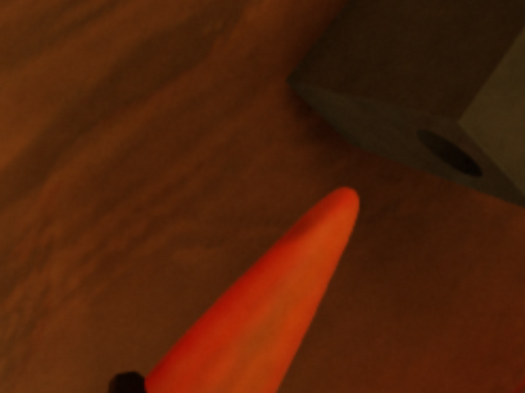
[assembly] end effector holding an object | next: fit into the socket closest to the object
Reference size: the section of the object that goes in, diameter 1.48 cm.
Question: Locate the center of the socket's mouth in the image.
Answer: (448, 153)

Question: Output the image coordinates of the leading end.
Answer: (353, 190)

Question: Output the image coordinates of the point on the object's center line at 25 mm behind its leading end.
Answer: (290, 277)

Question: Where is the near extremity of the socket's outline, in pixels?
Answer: (455, 145)

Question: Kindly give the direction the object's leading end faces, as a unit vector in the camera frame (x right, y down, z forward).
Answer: [0.61, -0.76, 0.24]

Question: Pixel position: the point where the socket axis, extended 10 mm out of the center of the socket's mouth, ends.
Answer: (424, 186)

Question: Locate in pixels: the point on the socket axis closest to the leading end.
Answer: (398, 224)

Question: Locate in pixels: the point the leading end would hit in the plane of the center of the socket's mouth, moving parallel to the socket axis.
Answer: (404, 120)

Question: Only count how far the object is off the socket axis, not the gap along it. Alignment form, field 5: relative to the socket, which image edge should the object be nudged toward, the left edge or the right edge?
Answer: Right edge

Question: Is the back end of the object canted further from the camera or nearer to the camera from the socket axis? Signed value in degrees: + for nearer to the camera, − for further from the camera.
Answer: 0.8
